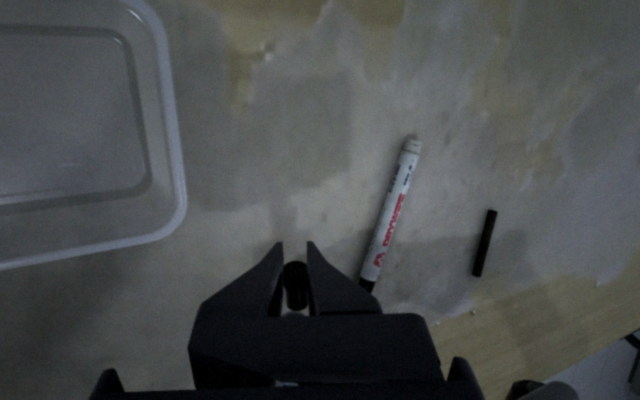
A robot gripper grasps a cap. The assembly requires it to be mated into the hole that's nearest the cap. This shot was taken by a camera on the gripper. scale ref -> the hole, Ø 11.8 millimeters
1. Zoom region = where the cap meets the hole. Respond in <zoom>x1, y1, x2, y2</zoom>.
<zoom>240, 240, 360, 360</zoom>
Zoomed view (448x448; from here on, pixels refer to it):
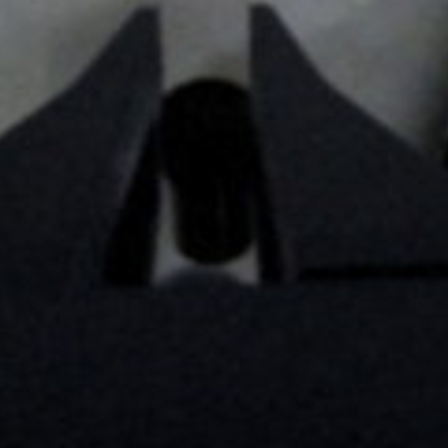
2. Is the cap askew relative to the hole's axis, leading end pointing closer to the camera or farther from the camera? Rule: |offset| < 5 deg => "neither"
Farther
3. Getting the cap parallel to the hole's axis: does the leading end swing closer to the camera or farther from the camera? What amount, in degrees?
14 deg closer
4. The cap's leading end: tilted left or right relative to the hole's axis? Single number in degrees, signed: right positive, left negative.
8
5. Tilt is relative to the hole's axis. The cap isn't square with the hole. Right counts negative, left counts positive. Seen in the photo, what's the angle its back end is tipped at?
8°
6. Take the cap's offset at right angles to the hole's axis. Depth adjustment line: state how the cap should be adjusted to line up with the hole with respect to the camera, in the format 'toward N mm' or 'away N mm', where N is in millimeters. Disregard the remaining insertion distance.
away 1.7 mm
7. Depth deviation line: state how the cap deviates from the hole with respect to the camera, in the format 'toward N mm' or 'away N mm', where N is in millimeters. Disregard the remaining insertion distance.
toward 1.7 mm
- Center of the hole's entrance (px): [204, 290]
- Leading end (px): [214, 237]
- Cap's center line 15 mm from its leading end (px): [209, 156]
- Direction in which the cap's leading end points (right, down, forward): [0.01, 0.88, 0.48]
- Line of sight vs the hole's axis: 58 deg
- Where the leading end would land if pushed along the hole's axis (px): [205, 297]
